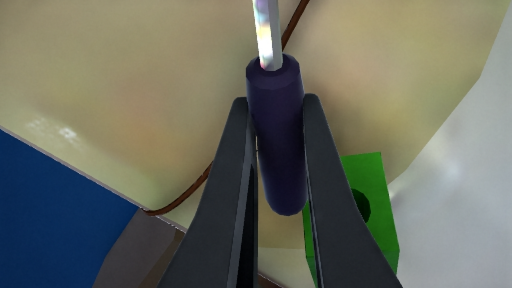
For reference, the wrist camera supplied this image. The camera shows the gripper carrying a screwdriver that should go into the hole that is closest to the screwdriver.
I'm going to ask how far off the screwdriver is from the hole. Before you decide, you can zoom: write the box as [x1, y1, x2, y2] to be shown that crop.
[170, 18, 440, 288]
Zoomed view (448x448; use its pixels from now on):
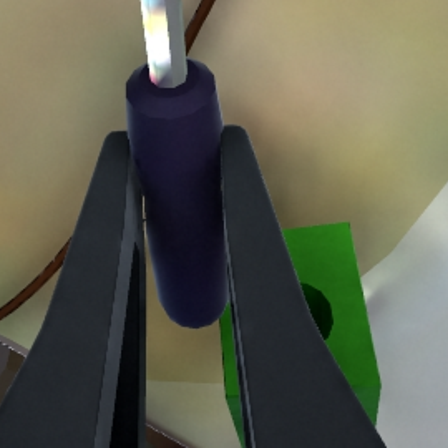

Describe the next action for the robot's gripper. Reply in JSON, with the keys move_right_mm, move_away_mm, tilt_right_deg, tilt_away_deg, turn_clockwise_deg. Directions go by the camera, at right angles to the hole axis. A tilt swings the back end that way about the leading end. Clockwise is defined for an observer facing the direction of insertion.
{"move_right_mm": 17.0, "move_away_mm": -4.6, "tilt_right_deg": -6, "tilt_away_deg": -5, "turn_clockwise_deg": 0}

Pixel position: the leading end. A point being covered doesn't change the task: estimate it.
(195, 303)

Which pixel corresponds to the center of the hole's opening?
(293, 317)

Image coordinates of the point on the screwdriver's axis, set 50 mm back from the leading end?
(172, 105)

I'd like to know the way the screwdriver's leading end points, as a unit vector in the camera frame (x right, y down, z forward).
[0.11, 0.63, 0.77]

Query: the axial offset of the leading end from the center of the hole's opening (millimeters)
3.9 mm

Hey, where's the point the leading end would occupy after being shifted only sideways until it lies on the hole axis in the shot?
(292, 307)

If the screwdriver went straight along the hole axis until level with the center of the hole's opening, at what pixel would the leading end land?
(198, 313)
